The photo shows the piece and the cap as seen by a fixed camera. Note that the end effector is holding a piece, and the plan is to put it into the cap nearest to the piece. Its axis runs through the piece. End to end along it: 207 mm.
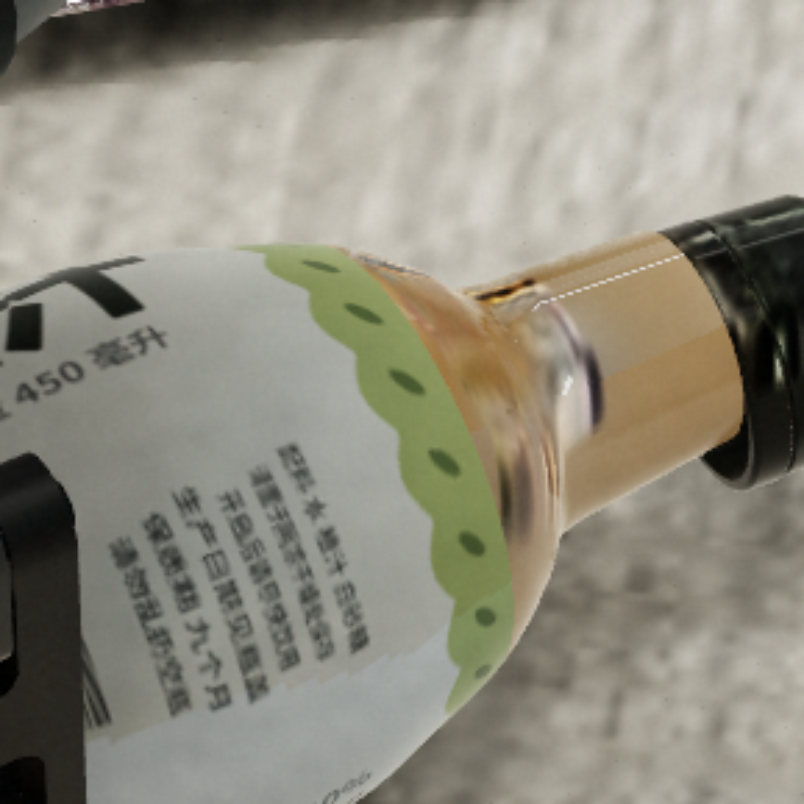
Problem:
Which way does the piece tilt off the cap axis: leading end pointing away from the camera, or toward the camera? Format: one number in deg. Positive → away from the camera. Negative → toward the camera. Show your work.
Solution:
If it were straight, the piece would be seen about 73° from end-on
It's seen about 69° from end-on
Its rear end leans 73 - 69 = 4° toward the camera, so its leading end points away from the camera
Answer: 4

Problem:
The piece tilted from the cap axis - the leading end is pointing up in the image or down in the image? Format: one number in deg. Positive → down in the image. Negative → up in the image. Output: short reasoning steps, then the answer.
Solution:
Leading end at [684, 335]
50 mm back along its center line: [304, 501]
If it were straight, that would be at [285, 477]
The difference has a component of 28.5 px down in the image
At about 8.88 px/mm, that's 28.5 / 8.88 = 3.2 mm
Its rear end leans asin(3.2 / 50) = 4° that way, so its leading end points up in the image
Answer: -4

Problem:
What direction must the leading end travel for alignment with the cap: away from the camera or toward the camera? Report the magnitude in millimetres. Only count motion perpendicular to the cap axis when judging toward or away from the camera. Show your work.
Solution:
Leading end at [684, 335], cap at [695, 363]
Gap along the axis ≈ 2.0 mm
Pushed straight in, it lands at [700, 329]
Its miss has a component of 16.1 px toward the camera
Scale that way ≈ 2.58 px/mm
Offset = 16.1 / 2.58 = 6.2 mm
Answer: away, 6.2 mm

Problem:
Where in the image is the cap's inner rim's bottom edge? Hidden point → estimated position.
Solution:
[737, 480]

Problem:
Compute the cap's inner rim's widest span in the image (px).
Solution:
245 px

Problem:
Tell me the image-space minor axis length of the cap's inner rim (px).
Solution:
73 px

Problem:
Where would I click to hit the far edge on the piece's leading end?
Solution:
[646, 349]

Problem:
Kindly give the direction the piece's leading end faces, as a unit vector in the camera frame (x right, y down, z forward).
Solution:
[0.85, -0.38, 0.36]
